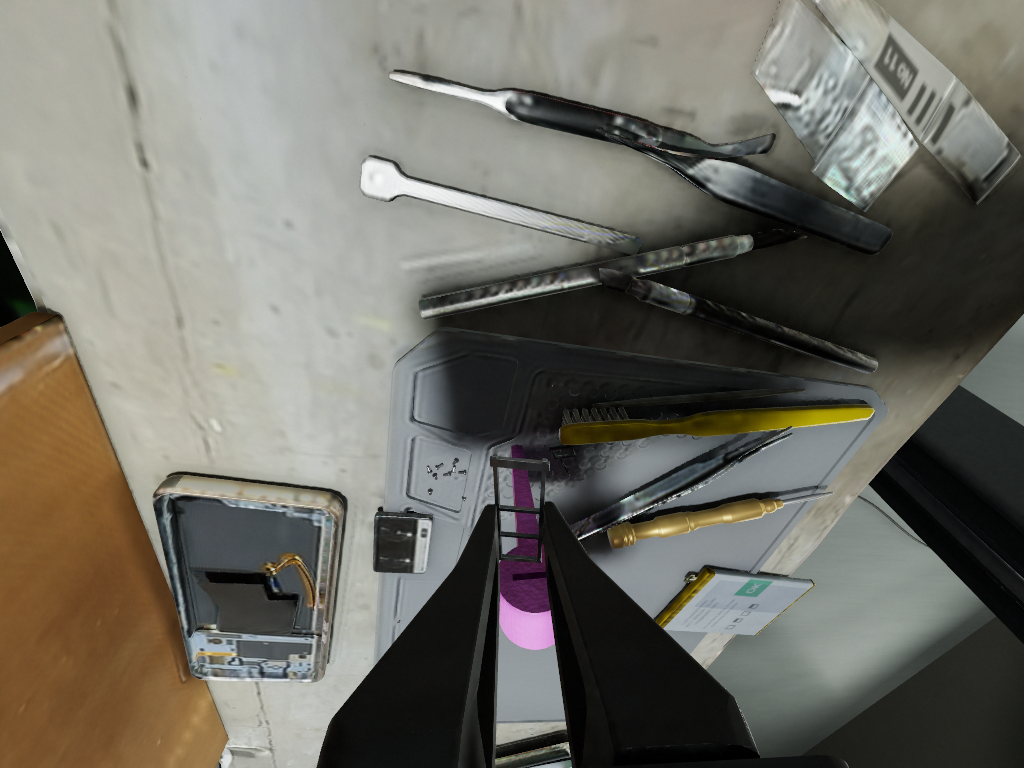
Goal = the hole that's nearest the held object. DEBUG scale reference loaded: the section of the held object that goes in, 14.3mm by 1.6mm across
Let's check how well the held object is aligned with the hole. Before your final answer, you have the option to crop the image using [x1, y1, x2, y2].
[410, 410, 620, 620]
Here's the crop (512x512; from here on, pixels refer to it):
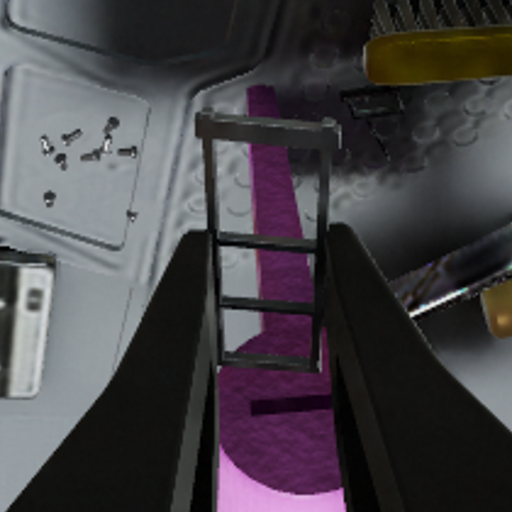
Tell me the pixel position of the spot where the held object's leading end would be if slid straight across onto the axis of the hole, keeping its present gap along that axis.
(303, 345)
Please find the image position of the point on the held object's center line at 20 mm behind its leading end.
(266, 258)
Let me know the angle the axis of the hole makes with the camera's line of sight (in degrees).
32.3
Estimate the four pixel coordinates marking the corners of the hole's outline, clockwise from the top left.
(249, 400), (354, 391), (357, 406), (250, 416)
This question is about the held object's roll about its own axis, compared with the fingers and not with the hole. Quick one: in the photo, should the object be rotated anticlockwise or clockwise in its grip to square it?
It should be rotated anticlockwise in its grip.
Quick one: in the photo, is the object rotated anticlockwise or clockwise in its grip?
It's rotated clockwise in its grip.
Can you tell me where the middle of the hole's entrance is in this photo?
(303, 403)
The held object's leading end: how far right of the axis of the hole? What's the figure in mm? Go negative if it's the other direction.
-4.9
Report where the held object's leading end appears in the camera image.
(267, 368)
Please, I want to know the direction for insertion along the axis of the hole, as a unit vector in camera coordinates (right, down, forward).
[0.02, 0.82, 0.57]
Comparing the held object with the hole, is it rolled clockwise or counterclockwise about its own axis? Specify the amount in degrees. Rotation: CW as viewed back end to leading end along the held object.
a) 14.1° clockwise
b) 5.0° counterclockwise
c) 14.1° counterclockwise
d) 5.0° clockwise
a
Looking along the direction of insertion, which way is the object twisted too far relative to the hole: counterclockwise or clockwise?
clockwise
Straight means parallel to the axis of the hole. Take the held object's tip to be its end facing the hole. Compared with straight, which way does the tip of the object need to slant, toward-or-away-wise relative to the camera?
Away from the camera
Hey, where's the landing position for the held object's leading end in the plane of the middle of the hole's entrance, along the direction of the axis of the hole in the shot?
(268, 427)
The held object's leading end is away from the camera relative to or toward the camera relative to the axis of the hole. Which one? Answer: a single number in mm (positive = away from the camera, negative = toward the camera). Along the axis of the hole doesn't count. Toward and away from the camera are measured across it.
-3.5
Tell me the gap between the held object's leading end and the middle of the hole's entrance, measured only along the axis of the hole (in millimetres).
13.6
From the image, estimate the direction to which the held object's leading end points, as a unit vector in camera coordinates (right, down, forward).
[0.01, 0.87, 0.50]
